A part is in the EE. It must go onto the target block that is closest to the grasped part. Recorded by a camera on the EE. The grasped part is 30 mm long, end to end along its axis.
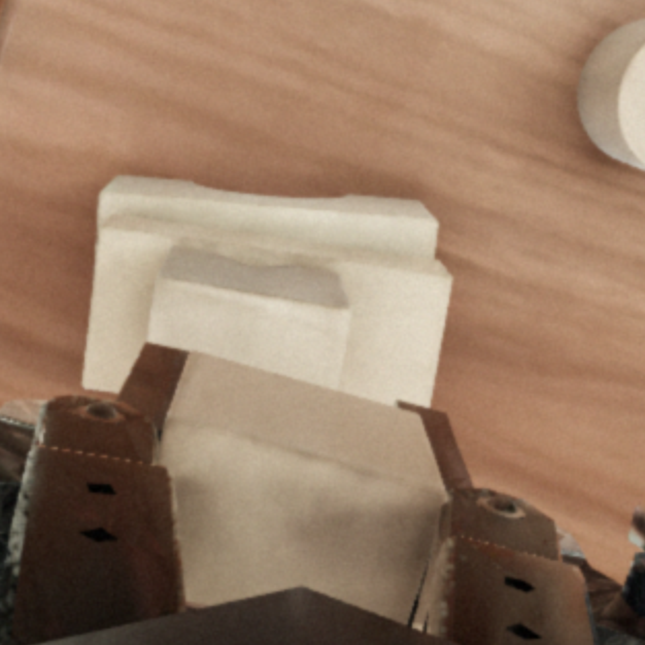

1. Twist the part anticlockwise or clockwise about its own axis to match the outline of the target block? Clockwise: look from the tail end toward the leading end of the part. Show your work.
Across its leading end, its midline runs from (160, 457) to (388, 520)
Matched to the target block, that would run from (157, 469) to (391, 508)
So it's rolled about 6° clockwise
So: anticlockwise
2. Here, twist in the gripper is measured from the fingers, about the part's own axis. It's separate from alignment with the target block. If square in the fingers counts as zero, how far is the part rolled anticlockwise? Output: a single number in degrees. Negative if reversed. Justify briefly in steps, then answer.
Across its leading end, its midline runs from (160, 457) to (388, 520)
Square in the fingers, that would run from (158, 462) to (389, 515)
So it's rolled about 3° clockwise
So: -3
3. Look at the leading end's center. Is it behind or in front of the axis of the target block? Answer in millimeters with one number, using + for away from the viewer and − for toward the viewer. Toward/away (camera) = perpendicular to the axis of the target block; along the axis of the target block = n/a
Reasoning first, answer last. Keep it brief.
Leading end at (274, 489), target block at (239, 388)
Gap along the axis ≈ 34.9 mm
Pushed straight on, it lands at (272, 408)
Its miss has a component of 19.9 px away from the viewer
Scale that way ≈ 6.48 px/mm
Offset = 19.9 / 6.48 = 3.1 mm
So: 3.1
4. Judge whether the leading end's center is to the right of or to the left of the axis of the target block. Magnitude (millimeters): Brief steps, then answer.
Leading end at (274, 489), target block at (239, 388)
Gap along the axis ≈ 34.9 mm
Pushed straight on, it lands at (272, 408)
Its miss has a component of 34.1 px to the right
Scale that way ≈ 6.73 px/mm
Offset = 34.1 / 6.73 = 5.1 mm
So: 5.1 mm right
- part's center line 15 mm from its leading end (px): (272, 533)
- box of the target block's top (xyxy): [125, 275, 355, 496]
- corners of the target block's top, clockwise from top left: (155, 275), (355, 308), (319, 496), (125, 465)
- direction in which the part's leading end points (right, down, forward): [0.00, -0.20, 0.98]
